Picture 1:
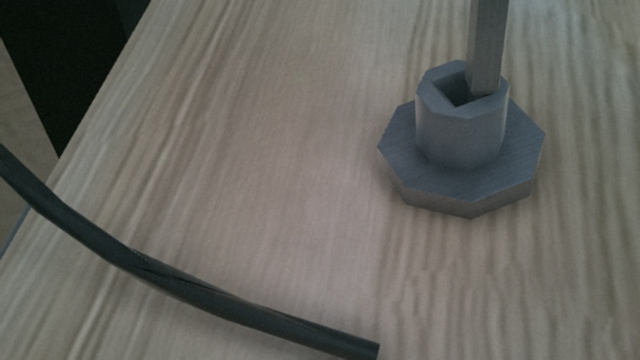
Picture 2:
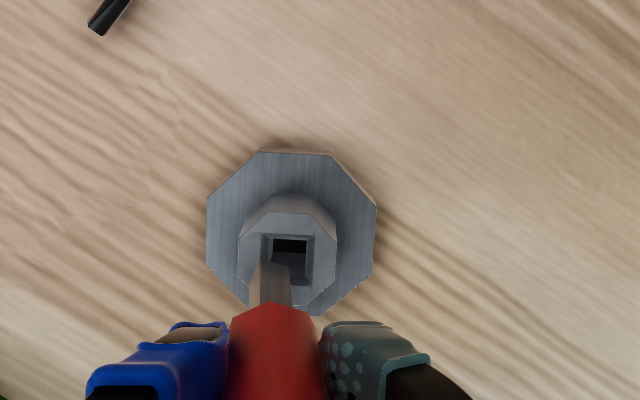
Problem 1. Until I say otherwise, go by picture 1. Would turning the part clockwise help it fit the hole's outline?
No.
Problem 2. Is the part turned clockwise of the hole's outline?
Yes.
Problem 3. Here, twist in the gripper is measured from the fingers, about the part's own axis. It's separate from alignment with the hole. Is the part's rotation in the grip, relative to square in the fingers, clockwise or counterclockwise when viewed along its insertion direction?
Clockwise
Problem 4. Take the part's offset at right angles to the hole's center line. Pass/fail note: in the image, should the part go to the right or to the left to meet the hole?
To the left
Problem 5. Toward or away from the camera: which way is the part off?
Toward the camera
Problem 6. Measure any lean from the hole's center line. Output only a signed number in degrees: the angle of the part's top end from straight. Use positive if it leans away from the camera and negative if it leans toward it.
7.2
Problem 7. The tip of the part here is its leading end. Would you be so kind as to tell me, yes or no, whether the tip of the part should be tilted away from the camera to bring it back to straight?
Yes
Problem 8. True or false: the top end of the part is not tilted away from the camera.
False
